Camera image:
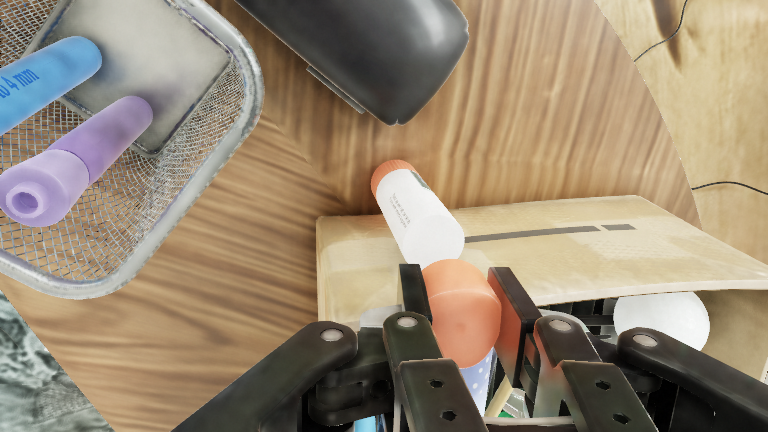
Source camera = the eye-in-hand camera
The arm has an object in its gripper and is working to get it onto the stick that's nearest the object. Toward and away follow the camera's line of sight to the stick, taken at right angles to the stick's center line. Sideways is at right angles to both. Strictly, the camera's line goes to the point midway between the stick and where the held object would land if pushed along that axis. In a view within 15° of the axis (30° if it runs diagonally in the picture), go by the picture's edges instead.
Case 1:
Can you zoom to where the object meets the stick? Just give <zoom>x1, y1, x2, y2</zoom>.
<zoom>340, 190, 580, 430</zoom>
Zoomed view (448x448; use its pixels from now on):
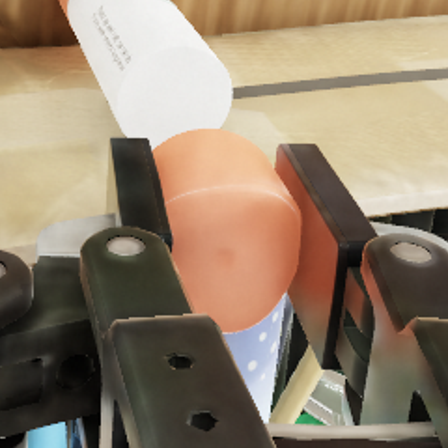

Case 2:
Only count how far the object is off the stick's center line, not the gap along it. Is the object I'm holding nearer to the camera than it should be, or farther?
It's farther than it should be.

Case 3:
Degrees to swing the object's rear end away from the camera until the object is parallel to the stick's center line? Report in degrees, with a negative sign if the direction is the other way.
13

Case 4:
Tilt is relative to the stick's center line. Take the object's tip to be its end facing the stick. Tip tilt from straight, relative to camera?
13° away from the camera.

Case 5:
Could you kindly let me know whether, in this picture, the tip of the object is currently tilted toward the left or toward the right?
The tip is tilted toward the right.

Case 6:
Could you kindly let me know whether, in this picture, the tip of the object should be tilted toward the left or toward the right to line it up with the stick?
The tip should be tilted toward the left.
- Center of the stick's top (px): [174, 101]
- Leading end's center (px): [204, 198]
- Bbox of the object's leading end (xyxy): [130, 127, 279, 267]
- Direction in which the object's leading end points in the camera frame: [-0.01, -0.23, 0.97]
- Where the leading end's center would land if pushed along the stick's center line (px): [158, 118]
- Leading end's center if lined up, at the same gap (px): [224, 179]
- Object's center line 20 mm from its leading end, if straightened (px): [240, 261]
